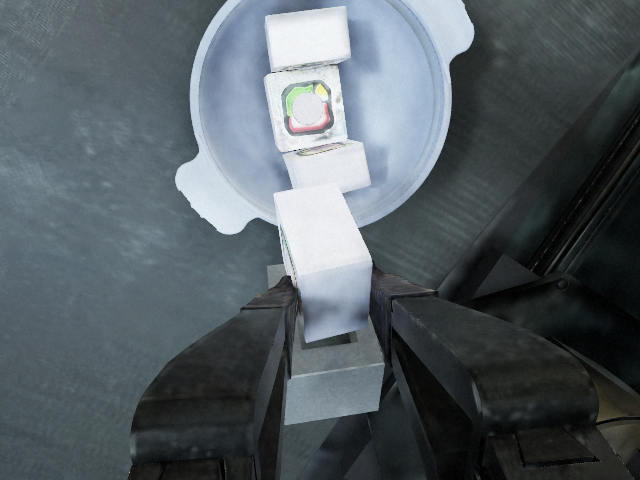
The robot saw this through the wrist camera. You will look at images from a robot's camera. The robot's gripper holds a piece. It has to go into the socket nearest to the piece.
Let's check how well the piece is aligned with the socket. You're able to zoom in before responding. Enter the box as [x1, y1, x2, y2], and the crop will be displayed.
[210, 110, 580, 480]
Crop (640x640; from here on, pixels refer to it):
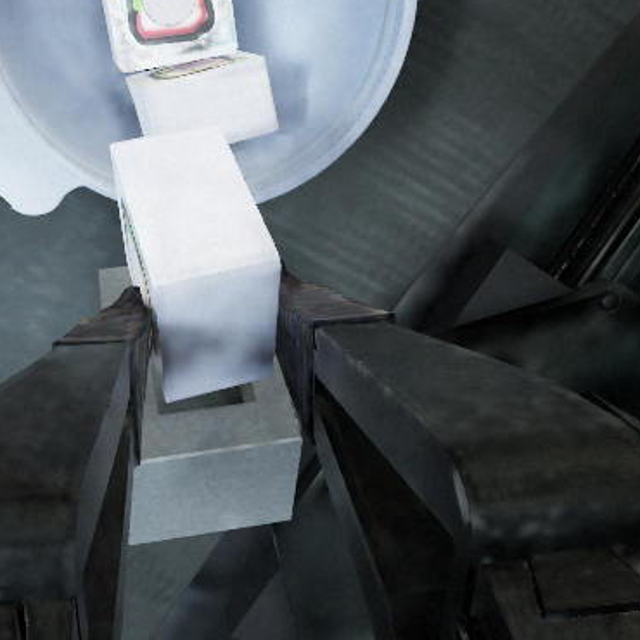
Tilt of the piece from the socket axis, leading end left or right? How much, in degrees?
right, 1°
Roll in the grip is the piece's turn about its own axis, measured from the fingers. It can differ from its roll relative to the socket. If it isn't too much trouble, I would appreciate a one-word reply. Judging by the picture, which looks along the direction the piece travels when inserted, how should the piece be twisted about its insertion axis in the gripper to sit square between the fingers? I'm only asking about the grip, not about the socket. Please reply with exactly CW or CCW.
CW
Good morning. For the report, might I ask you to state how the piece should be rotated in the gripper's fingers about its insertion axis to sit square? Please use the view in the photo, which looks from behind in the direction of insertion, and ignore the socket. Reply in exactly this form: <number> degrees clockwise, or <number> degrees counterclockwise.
11 degrees clockwise
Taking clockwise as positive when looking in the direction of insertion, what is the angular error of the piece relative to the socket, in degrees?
-6°
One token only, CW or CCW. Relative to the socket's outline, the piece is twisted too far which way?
CCW
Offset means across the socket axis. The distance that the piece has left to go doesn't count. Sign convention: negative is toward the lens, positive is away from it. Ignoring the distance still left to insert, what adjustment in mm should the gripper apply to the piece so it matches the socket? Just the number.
18.9
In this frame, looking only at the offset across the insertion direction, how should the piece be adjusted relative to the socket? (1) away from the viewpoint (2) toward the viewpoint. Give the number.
1
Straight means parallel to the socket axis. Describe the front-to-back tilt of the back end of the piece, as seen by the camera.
Leaning toward the camera
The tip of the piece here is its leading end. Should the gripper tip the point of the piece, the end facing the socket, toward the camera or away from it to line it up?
Toward the camera
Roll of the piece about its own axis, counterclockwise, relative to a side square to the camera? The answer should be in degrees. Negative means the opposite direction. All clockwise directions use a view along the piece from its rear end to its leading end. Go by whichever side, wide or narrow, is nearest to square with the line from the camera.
13
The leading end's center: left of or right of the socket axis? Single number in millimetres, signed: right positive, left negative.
0.3
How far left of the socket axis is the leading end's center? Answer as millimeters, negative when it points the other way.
-0.3
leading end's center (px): (195, 317)
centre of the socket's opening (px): (194, 341)
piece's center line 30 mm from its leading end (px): (189, 221)
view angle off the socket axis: 38°
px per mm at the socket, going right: 3.8
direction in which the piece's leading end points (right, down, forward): [0.04, 0.68, 0.73]
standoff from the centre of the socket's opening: 32.6 mm
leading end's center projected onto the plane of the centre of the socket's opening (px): (197, 403)
